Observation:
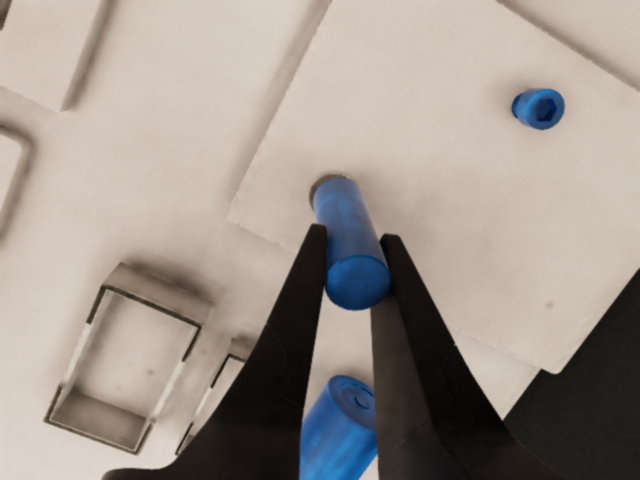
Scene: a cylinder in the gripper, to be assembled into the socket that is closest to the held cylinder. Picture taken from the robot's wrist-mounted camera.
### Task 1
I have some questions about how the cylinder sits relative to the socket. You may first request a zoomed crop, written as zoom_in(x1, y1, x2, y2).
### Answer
zoom_in(210, 90, 410, 290)
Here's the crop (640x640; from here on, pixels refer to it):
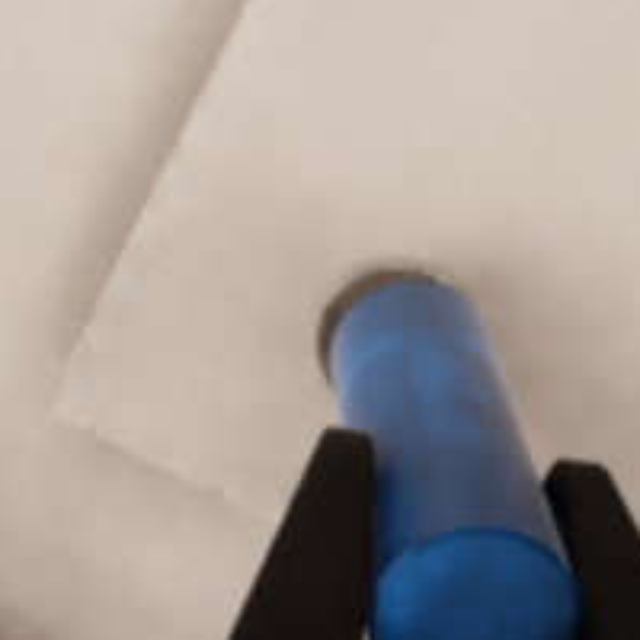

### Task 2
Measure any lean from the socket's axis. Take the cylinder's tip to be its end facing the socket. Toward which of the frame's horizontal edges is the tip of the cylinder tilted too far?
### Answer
Toward the top edge

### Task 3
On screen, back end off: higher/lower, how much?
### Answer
Lower, 10°

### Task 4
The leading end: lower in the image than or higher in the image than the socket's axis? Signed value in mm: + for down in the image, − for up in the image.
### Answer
-4

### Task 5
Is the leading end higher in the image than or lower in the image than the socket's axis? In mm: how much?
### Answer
higher, 4 mm
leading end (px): x=410, y=351
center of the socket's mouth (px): x=395, y=344
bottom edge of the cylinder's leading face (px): x=408, y=422
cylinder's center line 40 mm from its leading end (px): x=459, y=560
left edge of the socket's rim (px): x=318, y=345
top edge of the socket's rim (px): x=396, y=267
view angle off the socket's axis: 15 deg
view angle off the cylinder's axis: 25 deg

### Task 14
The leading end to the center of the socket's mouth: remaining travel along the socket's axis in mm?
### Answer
Can't tell exactly from nearly end-on: about 5 to 25 mm. A side view would help.
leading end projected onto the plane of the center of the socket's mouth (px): x=395, y=307
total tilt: 10 deg
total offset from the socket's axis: 4 mm
